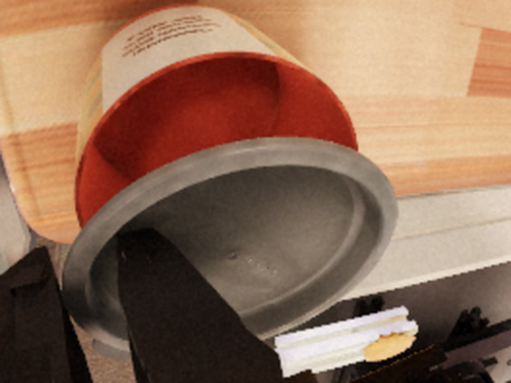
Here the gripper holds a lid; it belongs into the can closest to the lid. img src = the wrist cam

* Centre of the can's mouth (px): (225, 196)
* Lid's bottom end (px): (231, 251)
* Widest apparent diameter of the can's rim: 282 px
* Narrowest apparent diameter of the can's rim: 230 px
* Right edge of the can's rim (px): (354, 144)
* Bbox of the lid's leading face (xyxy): [88, 142, 360, 321]
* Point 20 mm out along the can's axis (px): (252, 256)
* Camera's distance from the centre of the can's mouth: 9.8 cm
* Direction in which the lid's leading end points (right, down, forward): [-0.27, -0.80, 0.54]
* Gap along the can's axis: 12.9 mm
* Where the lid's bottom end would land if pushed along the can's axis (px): (216, 213)

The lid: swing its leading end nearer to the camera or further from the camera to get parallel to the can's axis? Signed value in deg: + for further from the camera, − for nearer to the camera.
13

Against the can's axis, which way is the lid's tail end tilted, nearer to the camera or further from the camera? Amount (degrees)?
Further, 13 degrees

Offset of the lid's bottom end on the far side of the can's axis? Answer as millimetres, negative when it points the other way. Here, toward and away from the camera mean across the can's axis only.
3.5

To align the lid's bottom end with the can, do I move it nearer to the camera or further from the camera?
Nearer
